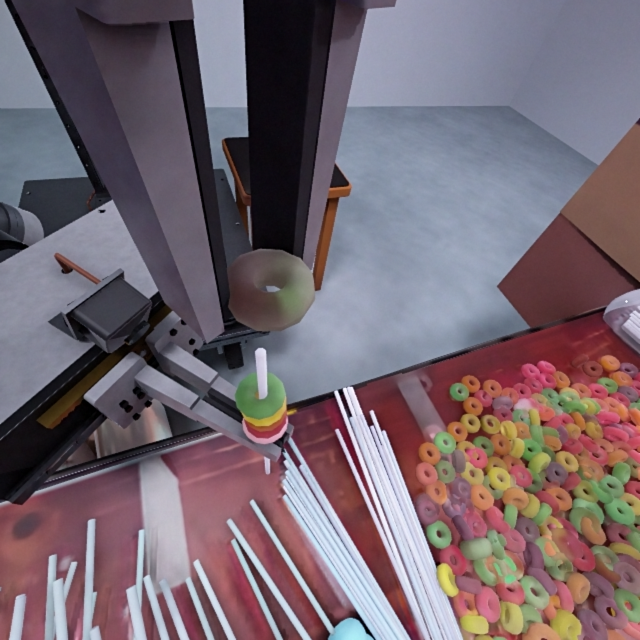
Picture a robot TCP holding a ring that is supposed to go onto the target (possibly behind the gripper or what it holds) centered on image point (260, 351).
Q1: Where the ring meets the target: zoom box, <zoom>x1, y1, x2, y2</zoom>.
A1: <zoom>200, 240, 370, 410</zoom>
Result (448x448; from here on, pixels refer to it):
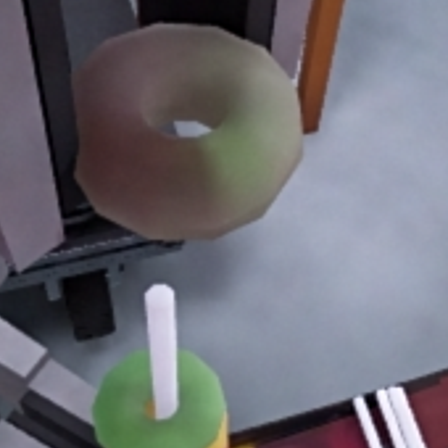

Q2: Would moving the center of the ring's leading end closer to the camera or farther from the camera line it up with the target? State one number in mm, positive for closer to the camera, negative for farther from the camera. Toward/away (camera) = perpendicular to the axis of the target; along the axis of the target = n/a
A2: -4.8

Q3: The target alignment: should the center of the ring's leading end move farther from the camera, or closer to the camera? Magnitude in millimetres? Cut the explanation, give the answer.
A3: farther, 4.8 mm

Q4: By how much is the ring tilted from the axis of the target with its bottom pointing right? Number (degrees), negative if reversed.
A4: -1
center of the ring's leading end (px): x=183, y=160
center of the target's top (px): x=160, y=295
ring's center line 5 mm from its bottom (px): x=184, y=118
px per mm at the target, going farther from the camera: 7.9
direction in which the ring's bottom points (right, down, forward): [-0.14, 0.59, 0.80]
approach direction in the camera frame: [-0.13, 0.58, 0.80]
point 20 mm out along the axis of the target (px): x=156, y=183
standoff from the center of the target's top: 29.1 mm
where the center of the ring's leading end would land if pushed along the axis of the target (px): x=181, y=333
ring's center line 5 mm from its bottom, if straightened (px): x=183, y=118
